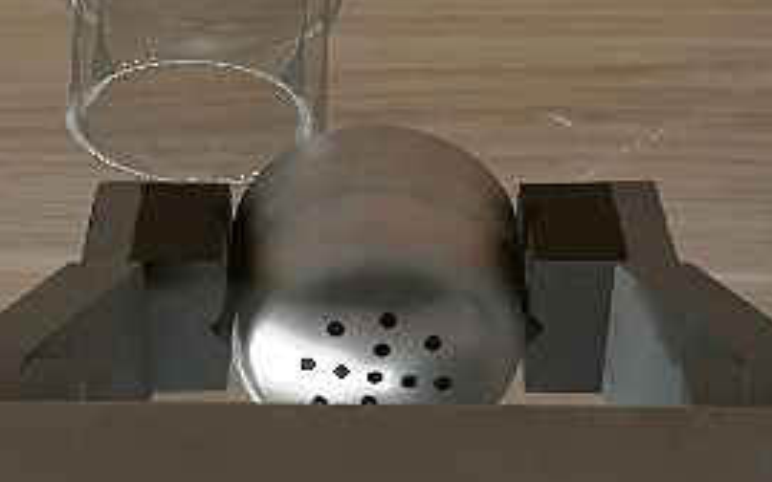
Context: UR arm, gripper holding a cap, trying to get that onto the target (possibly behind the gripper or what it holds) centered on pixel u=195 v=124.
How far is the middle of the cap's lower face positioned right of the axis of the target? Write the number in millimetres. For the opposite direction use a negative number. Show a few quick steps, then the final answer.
Leading end at (374, 247), target at (195, 124)
Gap along the axis ≈ 13.0 mm
Pushed straight on, it lands at (374, 148)
Its miss has a component of 180.0 px right
Scale that way ≈ 8.61 px/mm
Offset = 180.0 / 8.61 = 20.9 mm
Answer: 20.9

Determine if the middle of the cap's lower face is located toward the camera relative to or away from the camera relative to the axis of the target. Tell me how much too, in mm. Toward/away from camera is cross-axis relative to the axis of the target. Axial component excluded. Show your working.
Leading end at (374, 247), target at (195, 124)
Gap along the axis ≈ 13.0 mm
Pushed straight on, it lands at (374, 148)
Its miss has a component of 17.4 px away from the camera
Scale that way ≈ 4.38 px/mm
Offset = 17.4 / 4.38 = 4.0 mm
Answer: Away, 4.0 mm

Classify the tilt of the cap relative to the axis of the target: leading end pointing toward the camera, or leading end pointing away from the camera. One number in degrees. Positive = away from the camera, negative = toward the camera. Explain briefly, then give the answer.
If it were straight, the cap would be seen about 63° from end-on
It's seen about 36° from end-on
Its back end leans 63 - 36 = 27° toward the camera, so its leading end points away from the camera
Answer: 27

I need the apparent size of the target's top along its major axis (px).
261 px

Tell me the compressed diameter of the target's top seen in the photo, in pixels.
134 px

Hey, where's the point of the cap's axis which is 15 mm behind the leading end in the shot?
(375, 331)

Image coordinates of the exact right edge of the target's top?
(327, 129)

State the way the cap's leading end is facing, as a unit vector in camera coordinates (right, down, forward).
[0.06, -0.55, 0.83]

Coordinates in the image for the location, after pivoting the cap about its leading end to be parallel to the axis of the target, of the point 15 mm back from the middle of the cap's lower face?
(374, 370)
